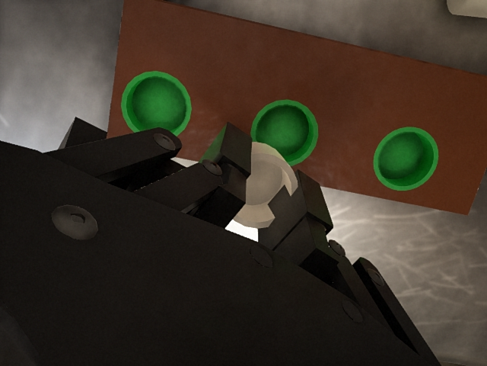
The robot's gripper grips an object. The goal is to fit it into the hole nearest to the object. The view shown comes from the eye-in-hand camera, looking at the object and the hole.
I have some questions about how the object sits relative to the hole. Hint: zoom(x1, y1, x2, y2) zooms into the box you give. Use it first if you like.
zoom(110, 0, 350, 240)
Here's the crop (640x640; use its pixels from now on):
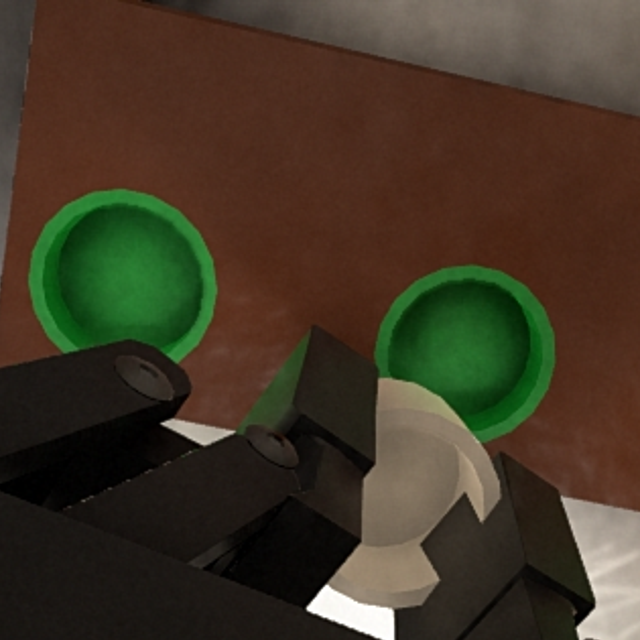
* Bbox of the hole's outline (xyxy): [387, 278, 542, 432]
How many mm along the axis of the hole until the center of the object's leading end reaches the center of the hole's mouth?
Can't tell exactly from nearly end-on: probably 23 to 38 mm. A look from the side would settle it.
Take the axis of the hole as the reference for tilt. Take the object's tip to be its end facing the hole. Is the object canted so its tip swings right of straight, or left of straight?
Left
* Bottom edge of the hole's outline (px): [463, 433]
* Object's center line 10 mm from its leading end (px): [392, 497]
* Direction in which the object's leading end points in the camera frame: [-0.10, -0.29, 0.95]
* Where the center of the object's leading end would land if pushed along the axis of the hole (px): [367, 401]
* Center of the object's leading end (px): [379, 467]
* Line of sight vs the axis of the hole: 12.7 degrees
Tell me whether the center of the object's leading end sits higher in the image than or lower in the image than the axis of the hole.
Lower
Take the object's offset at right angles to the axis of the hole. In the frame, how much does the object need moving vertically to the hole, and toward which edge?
5.6 mm, toward the top edge
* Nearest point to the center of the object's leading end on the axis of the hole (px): [502, 412]
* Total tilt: 3.8 degrees
